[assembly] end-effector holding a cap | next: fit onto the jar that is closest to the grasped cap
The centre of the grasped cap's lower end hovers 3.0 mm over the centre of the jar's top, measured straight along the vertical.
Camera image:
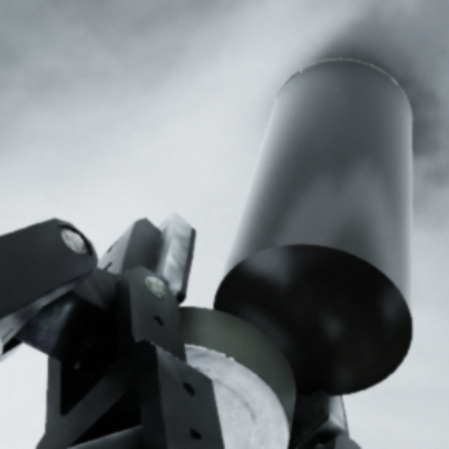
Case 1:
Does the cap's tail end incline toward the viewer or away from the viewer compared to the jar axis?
Toward
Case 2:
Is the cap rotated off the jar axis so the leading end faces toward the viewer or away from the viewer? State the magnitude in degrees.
Away, 3°
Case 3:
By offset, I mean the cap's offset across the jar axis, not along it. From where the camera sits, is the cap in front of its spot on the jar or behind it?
behind
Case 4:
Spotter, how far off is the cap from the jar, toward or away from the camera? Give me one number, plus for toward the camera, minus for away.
-20 mm
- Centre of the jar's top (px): (310, 325)
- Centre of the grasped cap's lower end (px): (202, 381)
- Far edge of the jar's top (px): (291, 393)
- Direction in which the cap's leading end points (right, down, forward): [0.20, -0.48, 0.85]
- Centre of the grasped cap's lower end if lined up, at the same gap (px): (308, 335)
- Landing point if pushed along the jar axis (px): (205, 371)
